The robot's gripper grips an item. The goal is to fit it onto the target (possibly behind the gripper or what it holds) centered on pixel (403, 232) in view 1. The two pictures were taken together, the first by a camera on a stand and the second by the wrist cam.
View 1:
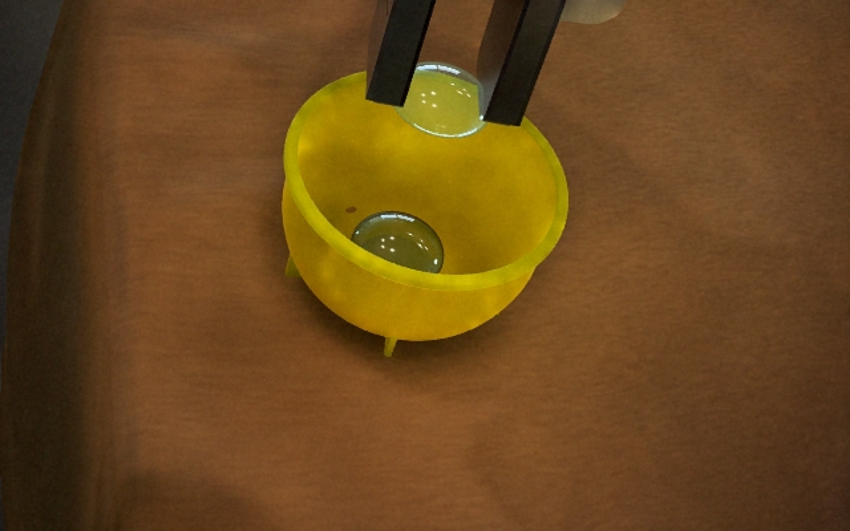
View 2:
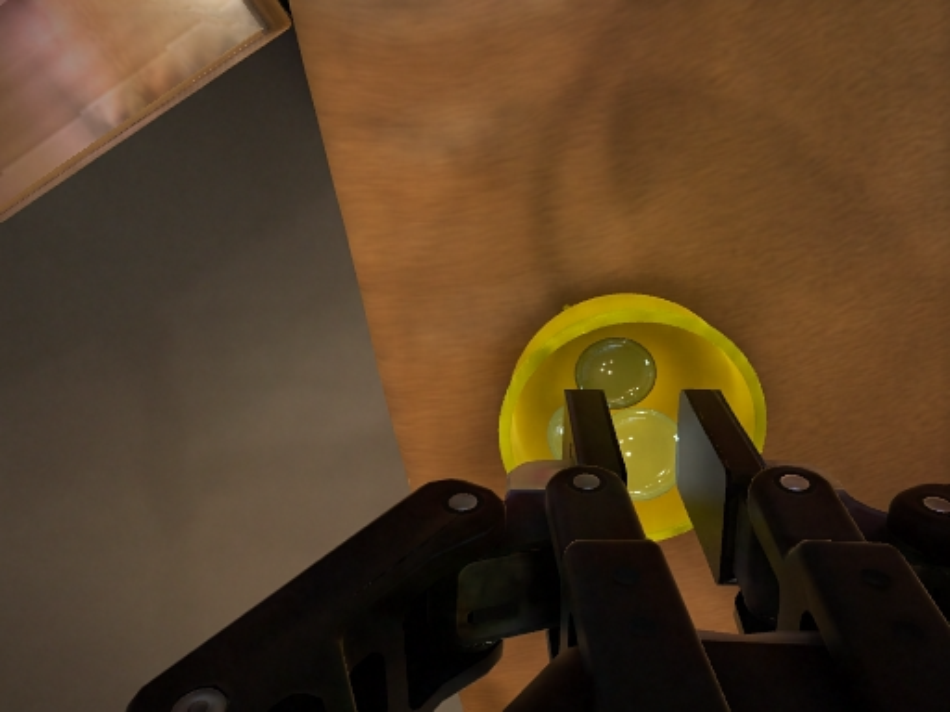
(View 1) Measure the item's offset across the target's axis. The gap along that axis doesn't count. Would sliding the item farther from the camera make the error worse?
Yes
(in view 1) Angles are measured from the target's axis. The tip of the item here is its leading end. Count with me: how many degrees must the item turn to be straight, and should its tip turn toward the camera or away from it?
5 degrees, away from the camera.
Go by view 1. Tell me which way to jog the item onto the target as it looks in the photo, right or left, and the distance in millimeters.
Right, 1.6 millimeters
